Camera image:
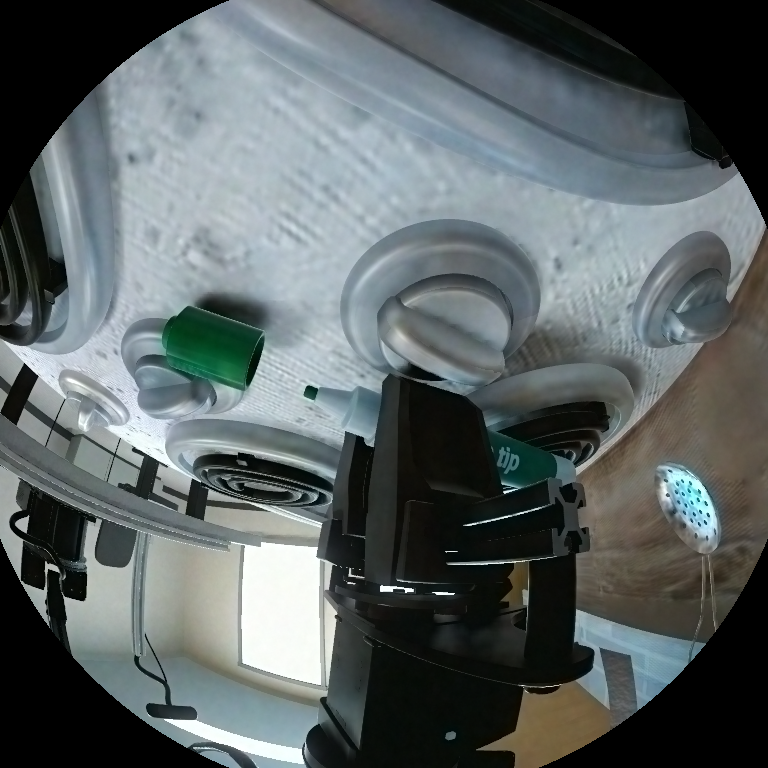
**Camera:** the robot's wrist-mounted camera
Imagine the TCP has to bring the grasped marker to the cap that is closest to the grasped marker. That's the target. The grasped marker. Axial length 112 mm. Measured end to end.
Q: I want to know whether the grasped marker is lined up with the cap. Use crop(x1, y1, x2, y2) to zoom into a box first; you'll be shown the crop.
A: crop(210, 270, 410, 470)
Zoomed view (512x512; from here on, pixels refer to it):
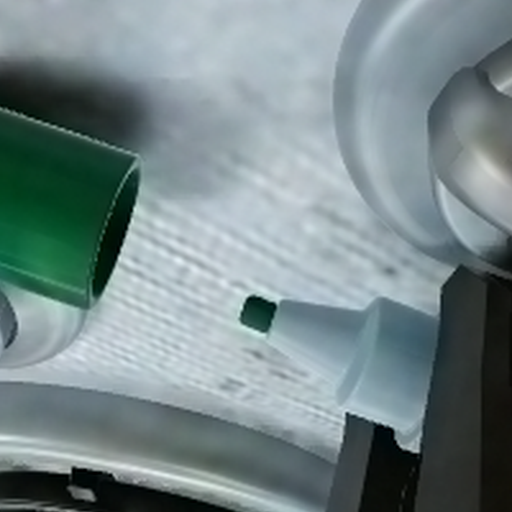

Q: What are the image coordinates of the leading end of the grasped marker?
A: [242, 307]

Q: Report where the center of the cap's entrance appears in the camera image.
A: [115, 233]

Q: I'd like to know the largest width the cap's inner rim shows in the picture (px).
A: 135 px

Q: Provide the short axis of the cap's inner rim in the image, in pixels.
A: 20 px

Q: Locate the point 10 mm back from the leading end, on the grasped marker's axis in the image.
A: [327, 340]

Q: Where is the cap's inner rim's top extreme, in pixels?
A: [137, 169]

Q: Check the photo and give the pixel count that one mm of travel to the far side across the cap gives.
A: 1.5

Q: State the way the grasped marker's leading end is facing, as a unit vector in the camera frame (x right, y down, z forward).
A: [-0.90, -0.36, -0.25]

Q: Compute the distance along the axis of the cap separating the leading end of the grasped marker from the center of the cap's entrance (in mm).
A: 15.4 mm

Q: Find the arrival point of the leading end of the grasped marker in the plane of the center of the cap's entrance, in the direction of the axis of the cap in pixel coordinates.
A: [110, 264]

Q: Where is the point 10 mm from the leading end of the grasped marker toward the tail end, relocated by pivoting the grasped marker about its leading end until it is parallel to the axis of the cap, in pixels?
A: [328, 335]

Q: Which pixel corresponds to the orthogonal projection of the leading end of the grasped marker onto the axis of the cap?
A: [252, 278]

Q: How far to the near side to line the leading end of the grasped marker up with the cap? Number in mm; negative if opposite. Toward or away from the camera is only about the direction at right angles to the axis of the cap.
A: 3.0

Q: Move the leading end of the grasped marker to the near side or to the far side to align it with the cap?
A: Near side

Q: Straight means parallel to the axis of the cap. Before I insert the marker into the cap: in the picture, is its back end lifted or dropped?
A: Dropped

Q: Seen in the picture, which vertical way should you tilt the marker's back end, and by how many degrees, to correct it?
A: Up, 3°
